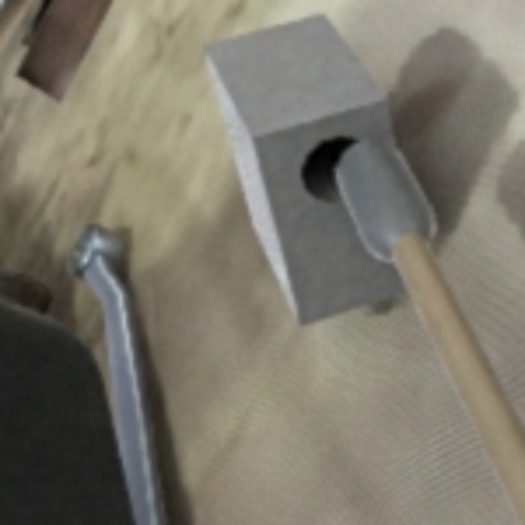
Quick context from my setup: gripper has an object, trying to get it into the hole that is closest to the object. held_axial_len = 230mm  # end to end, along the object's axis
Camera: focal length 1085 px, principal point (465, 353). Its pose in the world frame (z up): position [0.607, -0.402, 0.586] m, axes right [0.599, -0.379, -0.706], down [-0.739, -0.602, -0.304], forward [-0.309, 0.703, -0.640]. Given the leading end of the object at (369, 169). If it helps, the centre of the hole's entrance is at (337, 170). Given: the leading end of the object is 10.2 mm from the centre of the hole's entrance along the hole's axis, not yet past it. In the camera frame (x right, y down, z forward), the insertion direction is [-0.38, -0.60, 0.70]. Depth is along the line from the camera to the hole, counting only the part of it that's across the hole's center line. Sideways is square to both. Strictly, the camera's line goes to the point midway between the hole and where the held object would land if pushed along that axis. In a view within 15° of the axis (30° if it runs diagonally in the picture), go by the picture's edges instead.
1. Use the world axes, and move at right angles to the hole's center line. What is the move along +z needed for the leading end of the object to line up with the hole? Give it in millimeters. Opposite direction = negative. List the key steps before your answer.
Move right ≈ -5.5 mm, along [0.90, 0.00, -0.43]
Move farther from the camera ≈ 2.8 mm, along [-0.43, 0.00, -0.90]
z: -5.5 × -0.43 + 2.8 × -0.9 = -0.2 mm
So: -0.2
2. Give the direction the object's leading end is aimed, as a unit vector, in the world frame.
[0.06, 1.00, -0.03]
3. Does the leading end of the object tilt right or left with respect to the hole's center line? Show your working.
Leading end at (369, 169)
50 mm back along its center line: (447, 324)
If it were straight, that would be at (464, 315)
The difference has a component of 19.8 px left
At about 6.02 px/mm, that's 19.8 / 6.02 = 3.3 mm
Its tail end leans asin(3.3 / 50) = 4° that way, so its leading end points right
So: right
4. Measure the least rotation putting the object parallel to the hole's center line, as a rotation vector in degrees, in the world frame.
[2, 0, 3]
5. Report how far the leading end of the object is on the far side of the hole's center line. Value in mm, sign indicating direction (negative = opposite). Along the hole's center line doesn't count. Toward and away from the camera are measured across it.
-2.8
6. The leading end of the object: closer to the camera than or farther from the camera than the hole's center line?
closer
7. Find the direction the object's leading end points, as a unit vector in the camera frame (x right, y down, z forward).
[-0.32, -0.63, 0.70]
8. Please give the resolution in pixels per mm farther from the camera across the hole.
4.1
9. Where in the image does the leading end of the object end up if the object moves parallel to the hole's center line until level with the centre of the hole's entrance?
(353, 145)
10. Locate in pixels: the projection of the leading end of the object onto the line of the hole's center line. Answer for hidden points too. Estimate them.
(352, 194)
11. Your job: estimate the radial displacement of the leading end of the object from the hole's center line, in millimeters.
6.2
